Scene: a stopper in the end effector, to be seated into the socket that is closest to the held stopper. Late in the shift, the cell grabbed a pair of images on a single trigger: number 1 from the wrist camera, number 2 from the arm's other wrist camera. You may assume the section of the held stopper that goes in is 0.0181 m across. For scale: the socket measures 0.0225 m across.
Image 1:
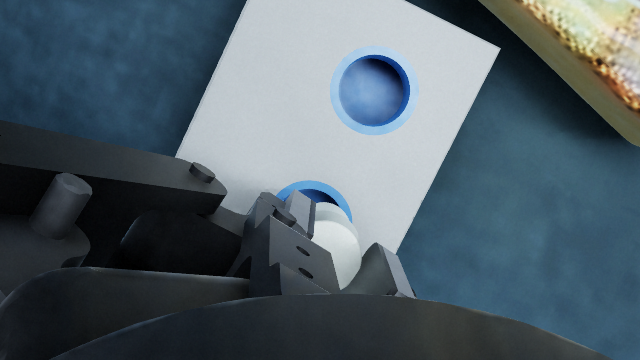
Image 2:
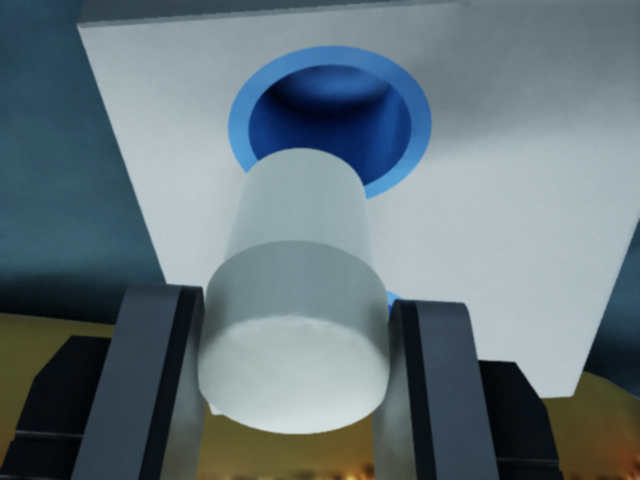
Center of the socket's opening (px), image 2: x=329, y=133
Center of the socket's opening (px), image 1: x=309, y=223
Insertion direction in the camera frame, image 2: [-0.02, -0.74, 0.67]
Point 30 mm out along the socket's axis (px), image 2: x=338, y=307
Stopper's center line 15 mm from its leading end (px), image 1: x=323, y=241
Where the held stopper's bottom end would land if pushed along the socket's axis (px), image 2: x=302, y=149
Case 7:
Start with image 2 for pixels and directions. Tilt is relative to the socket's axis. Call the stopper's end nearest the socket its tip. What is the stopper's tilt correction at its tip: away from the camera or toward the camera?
The tip needs 4° toward the camera.
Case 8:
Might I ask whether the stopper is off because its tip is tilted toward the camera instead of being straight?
No
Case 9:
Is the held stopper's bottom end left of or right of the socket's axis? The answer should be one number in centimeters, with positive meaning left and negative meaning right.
0.39
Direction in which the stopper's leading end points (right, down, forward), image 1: [0.01, -0.20, 0.98]
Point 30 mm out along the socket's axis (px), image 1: x=306, y=243
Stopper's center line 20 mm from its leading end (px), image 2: x=296, y=310
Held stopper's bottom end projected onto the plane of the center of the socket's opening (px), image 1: x=323, y=222
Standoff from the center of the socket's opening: 0.93 cm
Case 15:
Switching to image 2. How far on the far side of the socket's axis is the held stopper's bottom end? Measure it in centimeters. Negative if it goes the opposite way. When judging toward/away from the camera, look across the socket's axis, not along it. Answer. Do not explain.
0.26
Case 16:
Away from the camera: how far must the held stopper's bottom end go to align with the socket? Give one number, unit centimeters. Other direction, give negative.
-0.26
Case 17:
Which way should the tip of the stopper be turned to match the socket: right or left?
Left
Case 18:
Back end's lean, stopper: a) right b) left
b
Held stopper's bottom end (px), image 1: x=323, y=227
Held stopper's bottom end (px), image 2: x=302, y=195
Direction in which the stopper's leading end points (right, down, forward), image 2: [0.02, -0.69, 0.72]
